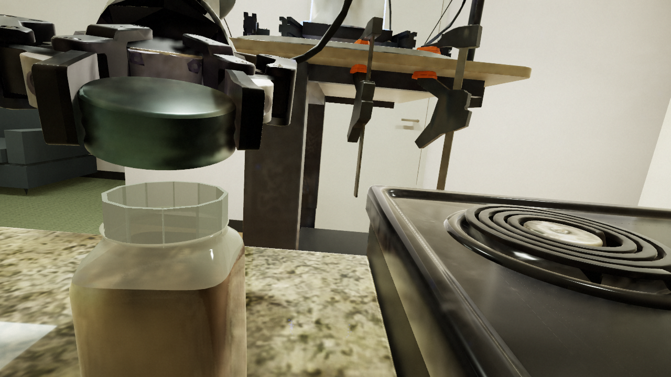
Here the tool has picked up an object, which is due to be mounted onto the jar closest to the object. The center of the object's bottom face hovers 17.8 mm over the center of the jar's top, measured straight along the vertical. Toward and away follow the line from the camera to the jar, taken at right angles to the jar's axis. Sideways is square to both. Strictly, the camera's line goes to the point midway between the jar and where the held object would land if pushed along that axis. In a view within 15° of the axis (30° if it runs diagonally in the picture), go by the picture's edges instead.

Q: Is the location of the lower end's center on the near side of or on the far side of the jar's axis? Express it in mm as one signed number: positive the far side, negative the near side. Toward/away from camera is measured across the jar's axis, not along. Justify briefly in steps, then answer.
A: Lower end at [167, 141], jar at [169, 192]
Gap along the axis ≈ 17.8 mm
Pushed straight on, it lands at [168, 193]
Its miss has a component of 0.1 px to the near side
Scale that way ≈ 0.71 px/mm
Offset = 0.1 / 0.71 = 0.1 mm
=> -0.1
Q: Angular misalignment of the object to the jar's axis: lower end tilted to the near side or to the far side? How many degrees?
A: Far side, 15°
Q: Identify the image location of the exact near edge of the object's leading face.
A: [168, 171]
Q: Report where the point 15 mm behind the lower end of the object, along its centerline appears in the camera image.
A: [165, 97]
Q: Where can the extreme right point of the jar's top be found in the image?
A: [227, 191]
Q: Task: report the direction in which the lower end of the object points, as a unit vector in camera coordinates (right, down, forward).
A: [-0.19, 0.88, 0.44]
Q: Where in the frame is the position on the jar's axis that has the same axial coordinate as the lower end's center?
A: [167, 141]
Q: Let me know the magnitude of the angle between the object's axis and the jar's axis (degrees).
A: 15°
